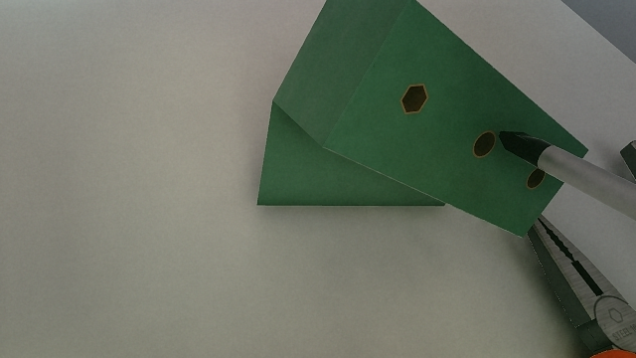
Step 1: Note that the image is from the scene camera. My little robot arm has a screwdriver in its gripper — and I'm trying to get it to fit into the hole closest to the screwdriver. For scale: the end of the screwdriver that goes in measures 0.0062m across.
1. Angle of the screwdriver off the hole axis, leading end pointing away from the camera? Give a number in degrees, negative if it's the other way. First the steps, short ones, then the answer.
If it were straight, the screwdriver would be seen about 53° from end-on
It's seen about 53° from end-on
Its tail end leans 53 - 53 = 0°
Answer: 0
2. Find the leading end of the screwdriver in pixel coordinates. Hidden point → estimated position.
x=501, y=133
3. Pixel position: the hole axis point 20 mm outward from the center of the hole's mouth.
x=546, y=178
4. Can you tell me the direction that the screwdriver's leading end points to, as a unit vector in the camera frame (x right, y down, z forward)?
[-0.40, -0.47, 0.79]
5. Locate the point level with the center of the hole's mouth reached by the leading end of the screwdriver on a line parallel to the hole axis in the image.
x=492, y=129
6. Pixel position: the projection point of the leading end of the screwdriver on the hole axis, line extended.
x=492, y=148
